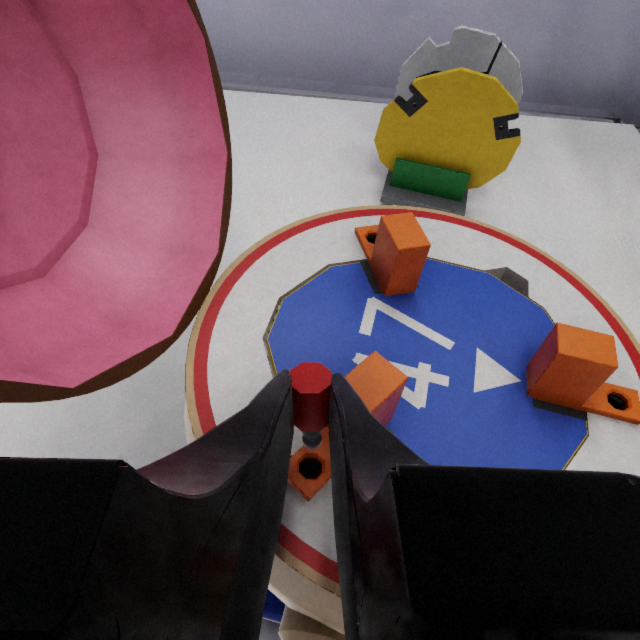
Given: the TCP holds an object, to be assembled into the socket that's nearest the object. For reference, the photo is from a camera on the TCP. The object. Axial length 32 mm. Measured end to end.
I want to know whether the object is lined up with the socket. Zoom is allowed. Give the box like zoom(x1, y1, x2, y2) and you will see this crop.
zoom(250, 350, 400, 500)
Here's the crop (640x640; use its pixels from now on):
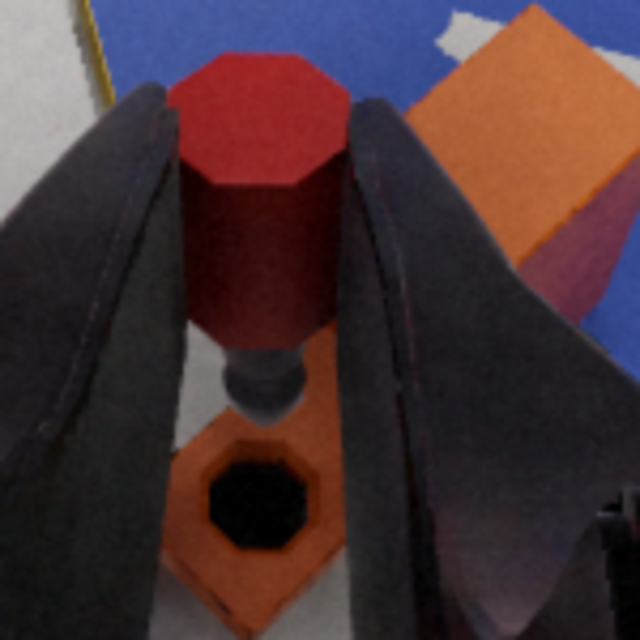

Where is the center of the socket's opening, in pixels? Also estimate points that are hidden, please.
[259, 496]

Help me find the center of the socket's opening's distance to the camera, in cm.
17.7 cm

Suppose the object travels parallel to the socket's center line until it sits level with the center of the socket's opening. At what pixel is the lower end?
[256, 469]

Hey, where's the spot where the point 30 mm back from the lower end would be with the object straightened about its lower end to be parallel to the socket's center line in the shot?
[302, 208]

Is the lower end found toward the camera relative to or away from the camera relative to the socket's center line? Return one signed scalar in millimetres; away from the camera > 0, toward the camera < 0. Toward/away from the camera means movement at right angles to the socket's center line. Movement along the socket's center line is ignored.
2.2

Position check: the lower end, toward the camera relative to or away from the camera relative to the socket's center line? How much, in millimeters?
away, 2.2 mm

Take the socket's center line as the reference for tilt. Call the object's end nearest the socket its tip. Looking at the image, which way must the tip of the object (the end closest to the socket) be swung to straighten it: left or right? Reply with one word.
left

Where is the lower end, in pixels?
[265, 416]

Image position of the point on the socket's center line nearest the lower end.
[269, 444]

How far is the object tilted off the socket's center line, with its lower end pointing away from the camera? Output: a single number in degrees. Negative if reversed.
-11

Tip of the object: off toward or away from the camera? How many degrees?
Toward, 11°

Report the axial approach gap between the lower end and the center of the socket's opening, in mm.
9.3 mm

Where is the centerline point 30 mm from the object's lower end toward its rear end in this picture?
[257, 131]

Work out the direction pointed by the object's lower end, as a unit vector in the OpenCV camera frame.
[0.01, 0.77, 0.64]

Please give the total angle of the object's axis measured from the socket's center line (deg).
13°
